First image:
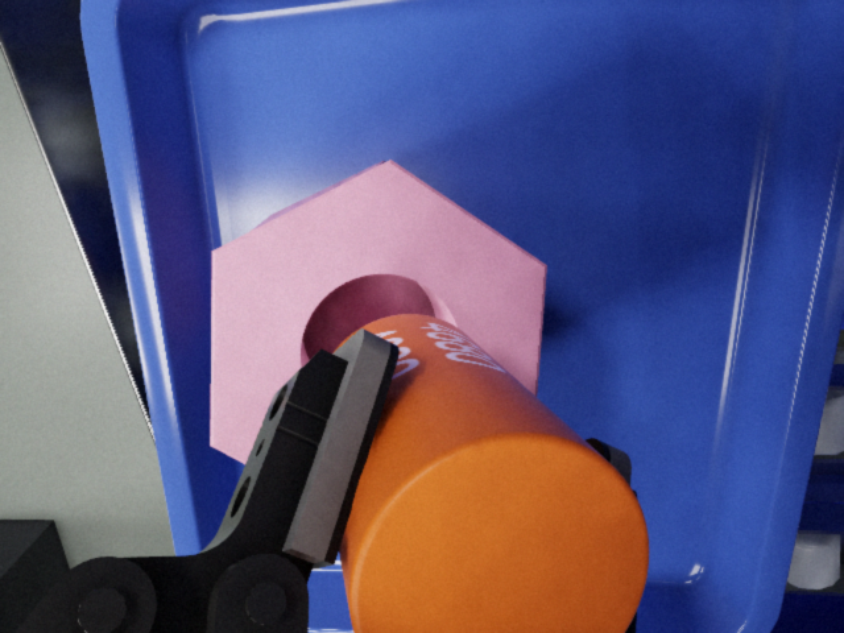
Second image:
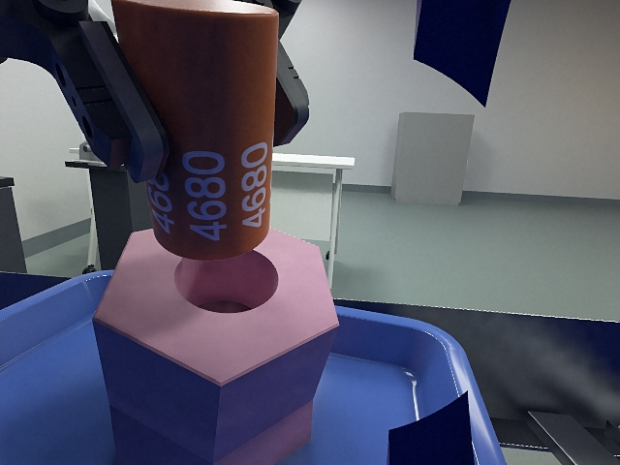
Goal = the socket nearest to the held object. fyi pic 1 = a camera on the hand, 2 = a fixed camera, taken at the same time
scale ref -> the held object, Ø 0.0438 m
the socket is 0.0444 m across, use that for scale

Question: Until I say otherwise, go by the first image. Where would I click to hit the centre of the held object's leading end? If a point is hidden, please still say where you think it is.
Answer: (405, 401)
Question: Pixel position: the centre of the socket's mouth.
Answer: (382, 354)
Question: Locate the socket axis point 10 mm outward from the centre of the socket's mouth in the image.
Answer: (386, 361)
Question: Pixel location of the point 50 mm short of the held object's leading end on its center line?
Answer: (460, 498)
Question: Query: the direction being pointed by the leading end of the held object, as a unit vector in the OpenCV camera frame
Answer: [-0.21, -0.22, 0.95]
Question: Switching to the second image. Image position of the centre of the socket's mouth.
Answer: (228, 274)
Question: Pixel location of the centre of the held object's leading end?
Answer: (213, 226)
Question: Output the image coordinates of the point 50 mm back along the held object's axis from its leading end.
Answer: (205, 95)
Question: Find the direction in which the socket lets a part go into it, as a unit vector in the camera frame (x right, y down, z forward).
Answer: [-0.19, 0.81, 0.55]
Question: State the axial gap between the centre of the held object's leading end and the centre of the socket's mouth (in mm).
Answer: 25.1 mm
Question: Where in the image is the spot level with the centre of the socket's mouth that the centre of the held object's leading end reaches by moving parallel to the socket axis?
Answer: (211, 273)
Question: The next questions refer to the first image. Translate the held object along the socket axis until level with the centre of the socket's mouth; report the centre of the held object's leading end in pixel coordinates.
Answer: (393, 377)
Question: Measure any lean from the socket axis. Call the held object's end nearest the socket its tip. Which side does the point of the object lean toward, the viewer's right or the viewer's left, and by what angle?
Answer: The viewer's left, 3°
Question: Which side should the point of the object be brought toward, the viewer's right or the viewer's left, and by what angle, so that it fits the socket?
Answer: The viewer's right, 3°
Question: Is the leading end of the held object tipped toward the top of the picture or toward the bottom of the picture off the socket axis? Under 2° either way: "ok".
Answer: Up
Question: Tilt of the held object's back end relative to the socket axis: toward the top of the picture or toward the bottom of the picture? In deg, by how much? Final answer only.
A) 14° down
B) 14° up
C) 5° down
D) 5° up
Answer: C
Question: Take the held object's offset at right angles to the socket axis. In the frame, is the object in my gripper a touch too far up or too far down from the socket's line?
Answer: down
